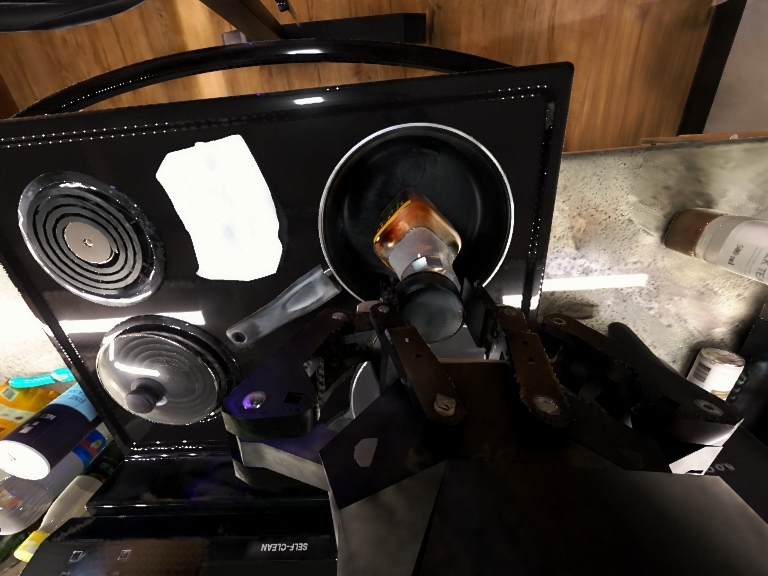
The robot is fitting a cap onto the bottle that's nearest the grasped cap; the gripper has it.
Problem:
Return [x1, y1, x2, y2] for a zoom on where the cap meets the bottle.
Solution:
[360, 240, 500, 380]
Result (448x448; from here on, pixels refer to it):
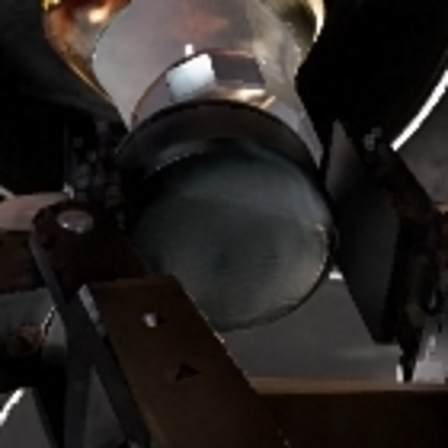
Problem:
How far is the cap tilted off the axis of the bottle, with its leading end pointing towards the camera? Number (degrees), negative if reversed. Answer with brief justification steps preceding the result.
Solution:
Leading end at (212, 192)
10 mm back along its center line: (219, 218)
If it were straight, that would be at (218, 218)
The difference has a component of 0.5 px further from the camera
At about 5.01 px/mm, that's 0.5 / 5.01 = 0.1 mm
Its rear end leans asin(0.1 / 10) = 1° that way, so its leading end points nearer to the camera
So: 1
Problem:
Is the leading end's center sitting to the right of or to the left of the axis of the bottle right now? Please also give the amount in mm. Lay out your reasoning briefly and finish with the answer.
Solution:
Leading end at (212, 192), bottle at (229, 165)
Gap along the axis ≈ 5.9 mm
Pushed straight on, it lands at (209, 178)
Its miss has a component of 22.6 px to the left
Scale that way ≈ 5.35 px/mm
Offset = 22.6 / 5.35 = 4.2 mm
So: left, 4.2 mm
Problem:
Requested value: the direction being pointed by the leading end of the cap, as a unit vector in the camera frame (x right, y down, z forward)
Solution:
[0.01, -0.43, 0.90]
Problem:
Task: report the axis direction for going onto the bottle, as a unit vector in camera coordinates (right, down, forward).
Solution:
[0.02, -0.42, 0.91]
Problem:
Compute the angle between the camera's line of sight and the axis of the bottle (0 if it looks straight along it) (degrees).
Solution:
27°
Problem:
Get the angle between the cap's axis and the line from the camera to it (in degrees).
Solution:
28°
